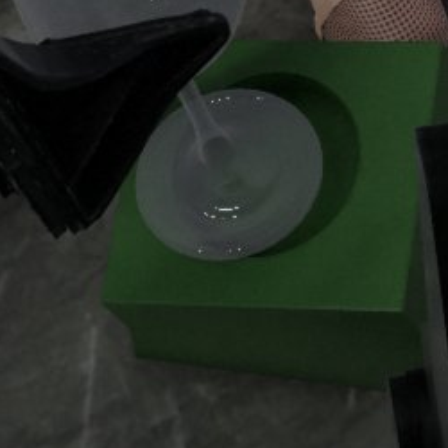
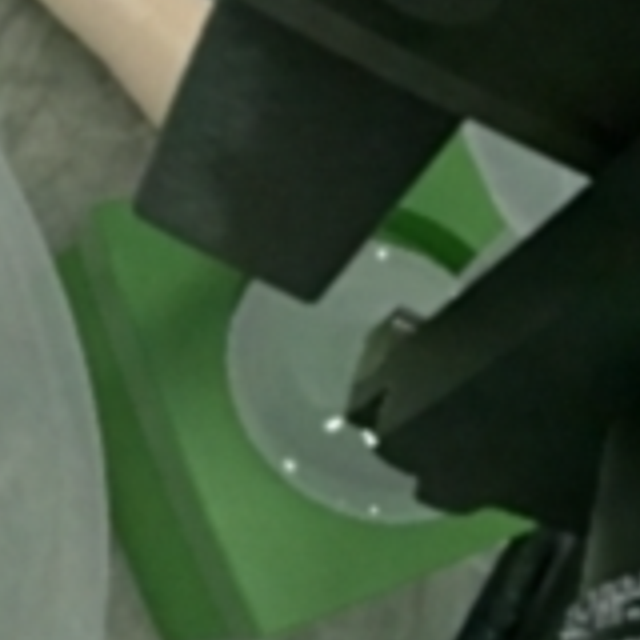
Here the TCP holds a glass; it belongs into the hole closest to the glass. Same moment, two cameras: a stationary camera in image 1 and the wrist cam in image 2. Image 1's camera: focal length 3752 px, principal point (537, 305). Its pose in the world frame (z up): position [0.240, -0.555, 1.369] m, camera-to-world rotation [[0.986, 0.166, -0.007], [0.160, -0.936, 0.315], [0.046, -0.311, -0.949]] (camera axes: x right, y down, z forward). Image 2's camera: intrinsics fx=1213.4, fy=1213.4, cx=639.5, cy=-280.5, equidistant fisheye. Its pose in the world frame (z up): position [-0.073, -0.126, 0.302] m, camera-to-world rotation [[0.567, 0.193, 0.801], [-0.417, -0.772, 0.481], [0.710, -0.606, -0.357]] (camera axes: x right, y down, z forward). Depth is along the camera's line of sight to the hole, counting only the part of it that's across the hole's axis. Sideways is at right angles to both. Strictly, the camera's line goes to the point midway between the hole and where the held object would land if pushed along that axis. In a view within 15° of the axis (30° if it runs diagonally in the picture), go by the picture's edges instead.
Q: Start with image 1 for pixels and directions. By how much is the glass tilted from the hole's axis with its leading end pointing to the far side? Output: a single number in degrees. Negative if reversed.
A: -0.5
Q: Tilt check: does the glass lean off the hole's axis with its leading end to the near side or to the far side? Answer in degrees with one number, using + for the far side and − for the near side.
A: -0.5
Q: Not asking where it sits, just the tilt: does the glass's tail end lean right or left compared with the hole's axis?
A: right
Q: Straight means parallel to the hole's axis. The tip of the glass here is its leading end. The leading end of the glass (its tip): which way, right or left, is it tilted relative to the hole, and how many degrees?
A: Left, 8.5°
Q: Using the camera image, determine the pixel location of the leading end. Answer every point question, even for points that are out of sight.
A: (230, 177)
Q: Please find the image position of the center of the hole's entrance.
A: (265, 164)
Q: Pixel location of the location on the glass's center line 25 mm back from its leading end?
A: (213, 143)
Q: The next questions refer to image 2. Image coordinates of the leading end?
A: (374, 380)
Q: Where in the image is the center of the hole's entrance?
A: (383, 342)
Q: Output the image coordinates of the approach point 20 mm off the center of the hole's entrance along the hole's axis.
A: (412, 322)
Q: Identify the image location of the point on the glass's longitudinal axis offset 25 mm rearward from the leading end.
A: (416, 341)
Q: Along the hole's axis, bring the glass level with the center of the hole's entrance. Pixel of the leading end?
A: (363, 386)
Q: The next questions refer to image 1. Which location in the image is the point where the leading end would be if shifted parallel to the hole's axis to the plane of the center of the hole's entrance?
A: (238, 185)
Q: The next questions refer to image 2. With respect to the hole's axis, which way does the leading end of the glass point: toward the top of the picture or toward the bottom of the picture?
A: down
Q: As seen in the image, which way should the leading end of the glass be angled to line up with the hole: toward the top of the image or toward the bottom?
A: top
